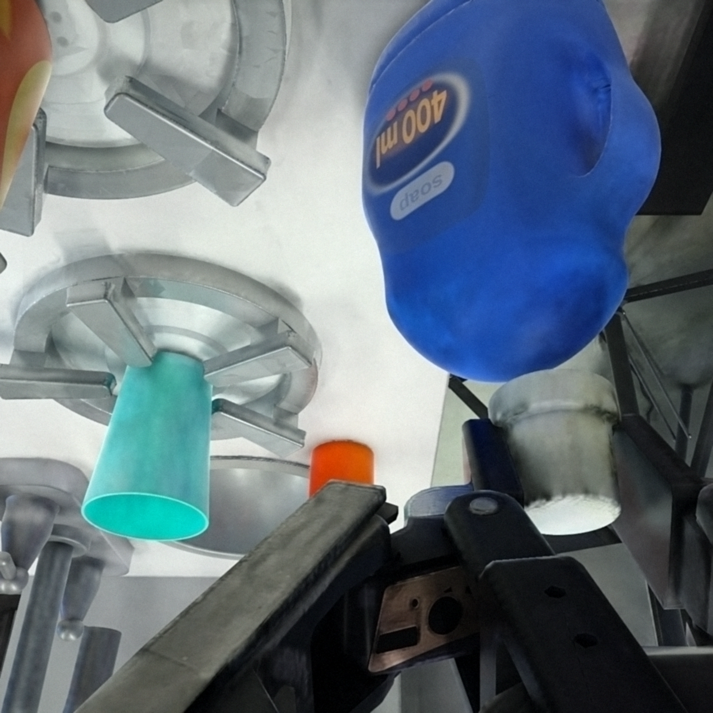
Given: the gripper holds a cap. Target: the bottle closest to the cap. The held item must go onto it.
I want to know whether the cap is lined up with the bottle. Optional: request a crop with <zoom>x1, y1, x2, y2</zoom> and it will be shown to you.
<zoom>390, 270, 690, 570</zoom>
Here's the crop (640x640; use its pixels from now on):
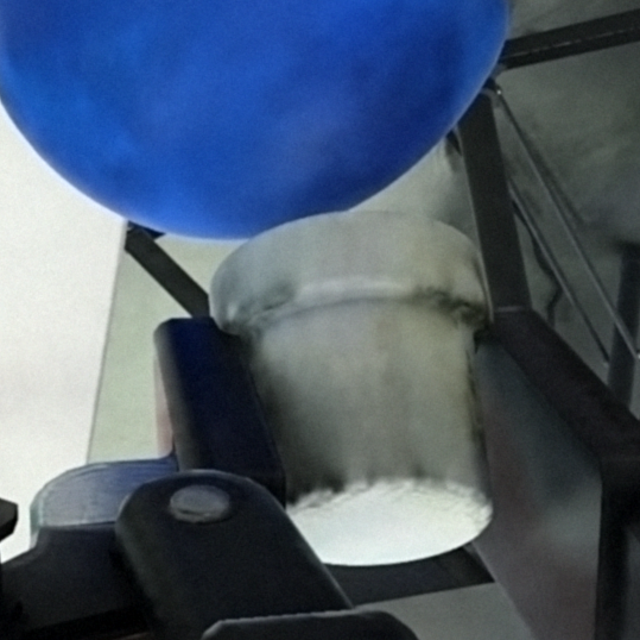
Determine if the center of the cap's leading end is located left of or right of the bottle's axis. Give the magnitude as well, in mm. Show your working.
Leading end at (343, 279), bottle at (278, 199)
Gap along the axis ≈ 9.8 mm
Pushed straight on, it lands at (331, 193)
Its miss has a component of 53.4 px right
Scale that way ≈ 10.38 px/mm
Offset = 53.4 / 10.38 = 5.1 mm
Final answer: right, 5.1 mm
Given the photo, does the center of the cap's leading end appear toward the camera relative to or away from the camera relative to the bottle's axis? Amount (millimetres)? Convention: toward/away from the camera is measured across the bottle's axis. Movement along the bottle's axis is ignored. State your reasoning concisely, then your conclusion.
Leading end at (343, 279), bottle at (278, 199)
Gap along the axis ≈ 9.8 mm
Pushed straight on, it lands at (331, 193)
Its miss has a component of 0.3 px toward the camera
Scale that way ≈ 5.49 px/mm
Offset = 0.3 / 5.49 = 0.1 mm
Final answer: toward, 0.1 mm
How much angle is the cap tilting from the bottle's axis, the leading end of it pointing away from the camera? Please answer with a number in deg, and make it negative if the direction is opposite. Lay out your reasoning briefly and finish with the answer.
If it were straight, the cap would be seen about 60° from end-on
It's seen about 61° from end-on
Its back end leans 61 - 60 = 1° away from the camera, so its leading end points toward the camera
Final answer: -1
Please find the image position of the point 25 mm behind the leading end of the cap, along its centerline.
(379, 529)
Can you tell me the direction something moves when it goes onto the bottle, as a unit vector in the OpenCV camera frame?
[0.01, -0.83, 0.56]
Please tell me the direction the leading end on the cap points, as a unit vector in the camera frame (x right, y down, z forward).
[0.01, -0.84, 0.55]
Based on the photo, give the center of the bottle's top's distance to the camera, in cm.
17.2 cm
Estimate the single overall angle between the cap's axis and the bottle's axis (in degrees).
1°
